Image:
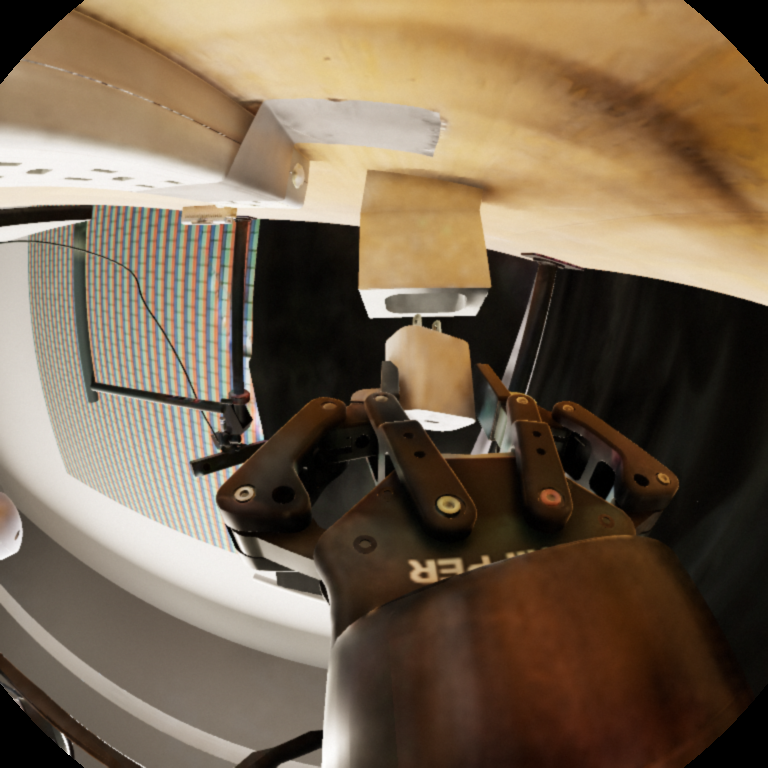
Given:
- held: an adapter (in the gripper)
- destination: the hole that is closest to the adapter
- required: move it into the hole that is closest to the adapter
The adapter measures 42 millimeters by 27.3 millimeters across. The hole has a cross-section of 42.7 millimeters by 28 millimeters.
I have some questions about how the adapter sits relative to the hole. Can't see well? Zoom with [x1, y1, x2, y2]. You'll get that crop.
[310, 260, 530, 480]
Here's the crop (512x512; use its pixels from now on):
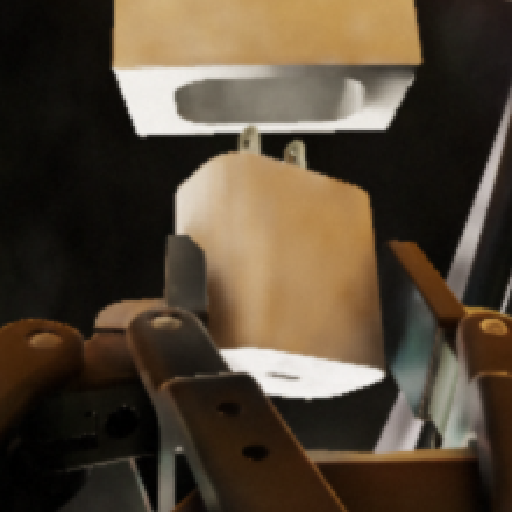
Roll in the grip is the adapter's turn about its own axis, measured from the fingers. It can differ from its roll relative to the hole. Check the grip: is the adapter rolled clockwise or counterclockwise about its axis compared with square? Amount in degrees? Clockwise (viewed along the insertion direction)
clockwise, 26°
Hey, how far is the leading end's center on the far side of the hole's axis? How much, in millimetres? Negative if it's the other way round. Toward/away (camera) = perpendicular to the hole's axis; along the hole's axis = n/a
6
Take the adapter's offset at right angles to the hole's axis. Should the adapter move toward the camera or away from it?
toward
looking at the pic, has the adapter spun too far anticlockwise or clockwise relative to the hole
clockwise
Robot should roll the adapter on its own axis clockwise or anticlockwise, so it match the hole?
anticlockwise
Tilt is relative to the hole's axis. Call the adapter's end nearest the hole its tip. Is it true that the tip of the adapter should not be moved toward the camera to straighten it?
No
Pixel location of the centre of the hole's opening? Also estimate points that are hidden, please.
(269, 102)
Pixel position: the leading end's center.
(271, 136)
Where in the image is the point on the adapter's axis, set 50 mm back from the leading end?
(281, 341)
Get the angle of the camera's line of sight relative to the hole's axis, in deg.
68°
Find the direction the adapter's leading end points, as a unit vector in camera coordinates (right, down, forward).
[0.01, -0.93, 0.38]
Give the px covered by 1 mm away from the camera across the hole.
1.6
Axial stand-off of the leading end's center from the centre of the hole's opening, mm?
6 mm
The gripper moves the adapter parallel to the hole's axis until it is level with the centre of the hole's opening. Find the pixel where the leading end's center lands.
(270, 112)
